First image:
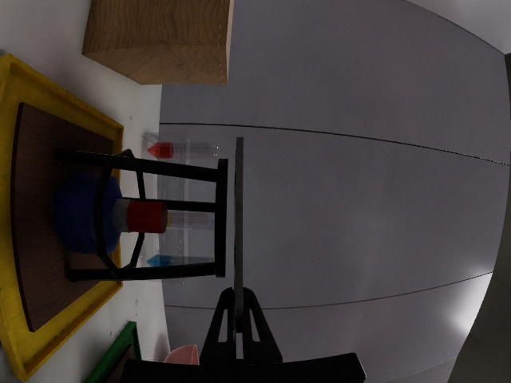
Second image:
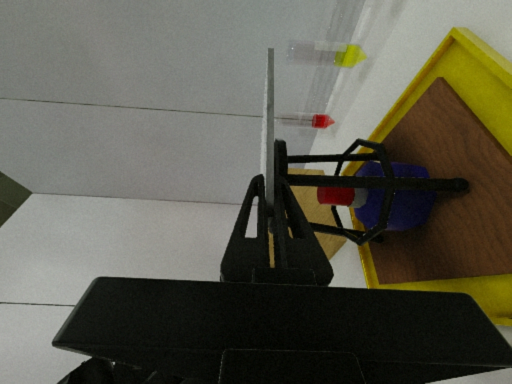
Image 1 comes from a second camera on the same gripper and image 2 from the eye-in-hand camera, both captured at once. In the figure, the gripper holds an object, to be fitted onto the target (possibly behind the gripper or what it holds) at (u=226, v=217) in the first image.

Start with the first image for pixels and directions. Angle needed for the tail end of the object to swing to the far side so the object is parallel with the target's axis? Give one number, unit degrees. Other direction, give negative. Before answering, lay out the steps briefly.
If it were straight, the object would be seen about 92° from end-on
It's seen about 91° from end-on
Its tail end leans 92 - 91 = 1° to the near side, so its leading end points to the far side
Final answer: 1
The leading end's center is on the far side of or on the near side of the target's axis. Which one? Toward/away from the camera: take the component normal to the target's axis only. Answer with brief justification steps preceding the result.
The first image: leading end at x=234, y=236, target at x=226, y=217
The second image: leading end at x=266, y=163, target at x=271, y=186
Let g be the gap along the axis, d the offset away from the first image's camera, and s the offset downward in the first image
s ≈ 15.2 mm
In the first image it looks 7.1 mm out along the axis: 1.0 g = 7.1
In the second image it looks -22.3 mm across the axis (down is positive): -0.92 d - 0.4 s = -22.3
Solving: g = 7.1 mm, d = 17.6 mm
Final answer: far side
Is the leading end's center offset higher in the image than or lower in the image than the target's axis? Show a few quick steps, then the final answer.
Leading end at x=234, y=236, target at x=226, y=217
Gap along the axis ≈ 7.1 mm
Pushed straight on, it lands at x=226, y=236
Its miss has a component of 18.6 px toward the bottom of the picture
Scale that way ≈ 1.22 px/mm
Offset = 18.6 / 1.22 = 15.2 mm
Final answer: lower
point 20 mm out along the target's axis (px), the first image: x=251, y=218
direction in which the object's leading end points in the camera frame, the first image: [-1.00, -0.01, -0.09]
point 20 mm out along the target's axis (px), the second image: x=252, y=185
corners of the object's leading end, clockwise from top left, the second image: x=273, y=48, x=273, y=217, x=262, y=234, x=264, y=142
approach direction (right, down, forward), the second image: [1.00, 0.06, 0.01]
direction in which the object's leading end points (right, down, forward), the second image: [1.00, 0.03, 0.01]
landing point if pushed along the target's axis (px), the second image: x=274, y=163
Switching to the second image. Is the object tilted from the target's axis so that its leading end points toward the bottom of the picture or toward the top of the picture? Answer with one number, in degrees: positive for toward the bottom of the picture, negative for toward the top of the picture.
-1
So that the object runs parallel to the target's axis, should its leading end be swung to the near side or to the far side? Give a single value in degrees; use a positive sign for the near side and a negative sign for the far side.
0
